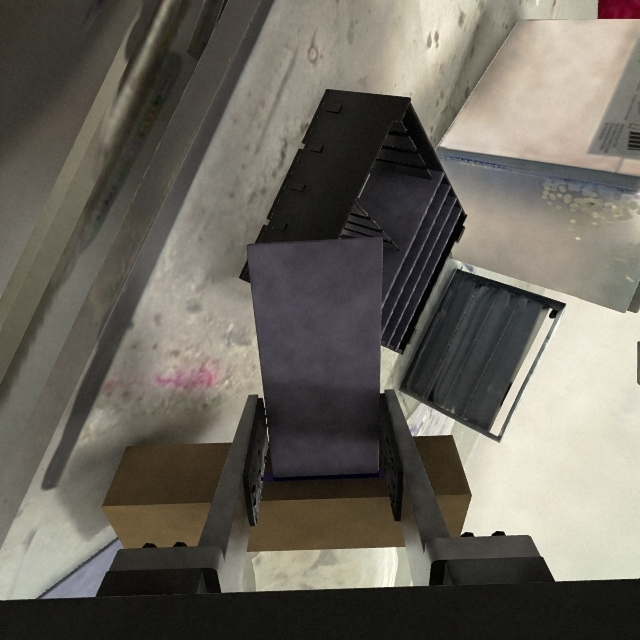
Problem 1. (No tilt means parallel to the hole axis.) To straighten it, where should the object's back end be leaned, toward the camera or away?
It should be leaned toward the camera.
